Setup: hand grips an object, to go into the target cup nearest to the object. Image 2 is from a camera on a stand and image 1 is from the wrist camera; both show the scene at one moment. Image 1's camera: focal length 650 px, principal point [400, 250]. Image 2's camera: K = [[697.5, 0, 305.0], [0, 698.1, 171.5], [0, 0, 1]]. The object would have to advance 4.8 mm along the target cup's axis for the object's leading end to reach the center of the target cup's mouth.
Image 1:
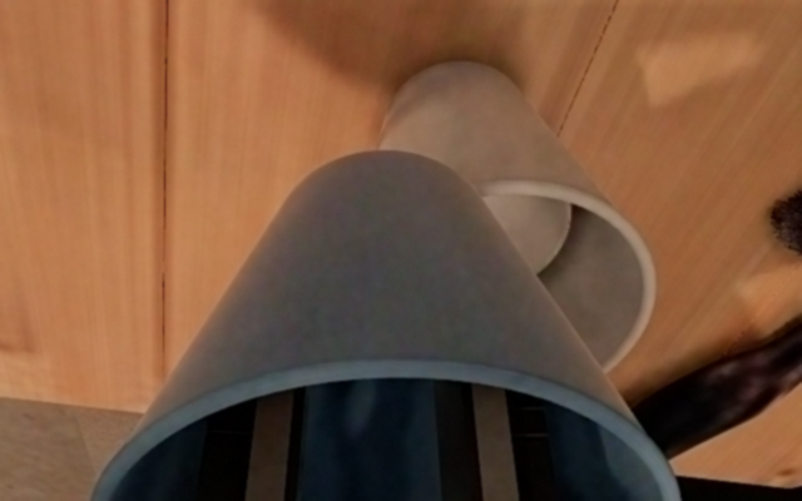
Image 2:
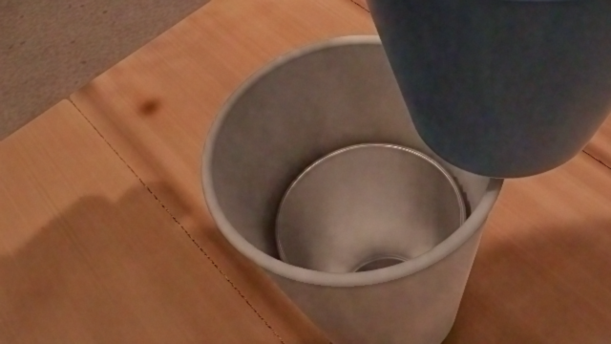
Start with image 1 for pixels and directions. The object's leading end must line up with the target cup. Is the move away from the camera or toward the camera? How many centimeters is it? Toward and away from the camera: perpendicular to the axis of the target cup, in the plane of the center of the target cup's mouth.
3.77 cm away
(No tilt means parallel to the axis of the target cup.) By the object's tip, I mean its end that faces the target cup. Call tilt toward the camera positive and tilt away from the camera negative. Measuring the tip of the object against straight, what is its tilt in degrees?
-4.1°
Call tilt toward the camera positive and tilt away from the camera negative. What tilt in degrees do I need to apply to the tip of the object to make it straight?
+4.1°
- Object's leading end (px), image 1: [383, 240]
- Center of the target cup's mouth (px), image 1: [490, 320]
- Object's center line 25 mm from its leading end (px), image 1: [384, 309]
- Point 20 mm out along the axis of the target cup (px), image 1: [500, 377]
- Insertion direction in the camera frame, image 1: [-0.03, -0.66, 0.75]
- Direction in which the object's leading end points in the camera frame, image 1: [-0.02, -0.60, 0.80]
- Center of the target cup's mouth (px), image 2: [347, 143]
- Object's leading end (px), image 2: [501, 106]
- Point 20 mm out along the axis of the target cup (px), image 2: [335, 98]
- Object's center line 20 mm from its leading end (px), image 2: [507, 58]
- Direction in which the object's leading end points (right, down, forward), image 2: [0.16, 0.55, 0.82]
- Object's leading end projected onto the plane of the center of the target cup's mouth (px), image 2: [501, 117]
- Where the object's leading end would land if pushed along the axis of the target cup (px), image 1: [383, 227]
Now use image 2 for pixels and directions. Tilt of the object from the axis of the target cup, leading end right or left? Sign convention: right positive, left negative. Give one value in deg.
-3.3
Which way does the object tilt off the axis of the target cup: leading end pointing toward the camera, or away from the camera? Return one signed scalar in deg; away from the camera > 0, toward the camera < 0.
2.4
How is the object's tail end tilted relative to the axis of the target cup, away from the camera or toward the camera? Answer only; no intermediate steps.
Toward
